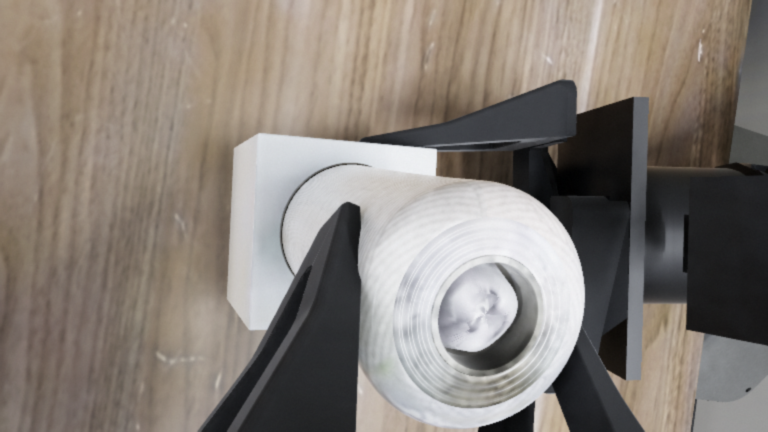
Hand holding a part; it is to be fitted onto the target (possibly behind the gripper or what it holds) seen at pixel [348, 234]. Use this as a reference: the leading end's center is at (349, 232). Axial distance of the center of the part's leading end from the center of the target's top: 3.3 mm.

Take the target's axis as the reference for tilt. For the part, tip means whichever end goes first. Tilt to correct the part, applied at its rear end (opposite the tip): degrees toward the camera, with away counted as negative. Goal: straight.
-2.0°
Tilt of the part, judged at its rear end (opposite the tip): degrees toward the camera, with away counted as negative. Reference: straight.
2.0°
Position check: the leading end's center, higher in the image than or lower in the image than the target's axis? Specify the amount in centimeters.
higher, 0.1 cm
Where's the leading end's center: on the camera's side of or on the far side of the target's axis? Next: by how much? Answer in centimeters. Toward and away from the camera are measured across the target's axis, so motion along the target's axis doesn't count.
camera's side, 0.1 cm
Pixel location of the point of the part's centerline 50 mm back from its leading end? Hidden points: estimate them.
(395, 260)
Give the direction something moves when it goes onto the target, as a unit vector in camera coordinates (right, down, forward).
[-0.35, -0.03, 0.94]
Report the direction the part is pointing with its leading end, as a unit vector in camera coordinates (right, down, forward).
[-0.30, -0.12, 0.95]
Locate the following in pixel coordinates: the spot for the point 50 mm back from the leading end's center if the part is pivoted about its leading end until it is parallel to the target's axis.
(405, 242)
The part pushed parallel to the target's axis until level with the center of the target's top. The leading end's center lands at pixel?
(346, 232)
